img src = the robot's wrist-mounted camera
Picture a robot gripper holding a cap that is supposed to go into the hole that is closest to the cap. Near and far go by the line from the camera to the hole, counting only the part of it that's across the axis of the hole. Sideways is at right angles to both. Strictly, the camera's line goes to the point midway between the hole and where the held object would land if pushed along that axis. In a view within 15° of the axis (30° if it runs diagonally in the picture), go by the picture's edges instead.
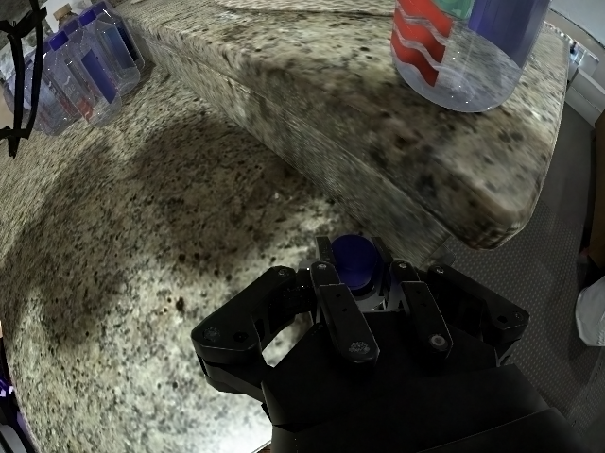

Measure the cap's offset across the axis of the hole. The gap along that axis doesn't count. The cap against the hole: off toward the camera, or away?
toward the camera

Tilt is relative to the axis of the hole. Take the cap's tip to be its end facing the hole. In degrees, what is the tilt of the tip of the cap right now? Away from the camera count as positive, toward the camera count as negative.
-19.0°

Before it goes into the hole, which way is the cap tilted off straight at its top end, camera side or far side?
Far side

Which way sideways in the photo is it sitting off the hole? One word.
left

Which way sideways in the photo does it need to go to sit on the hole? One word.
right

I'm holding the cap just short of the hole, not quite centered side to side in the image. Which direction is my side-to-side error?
Leftward.
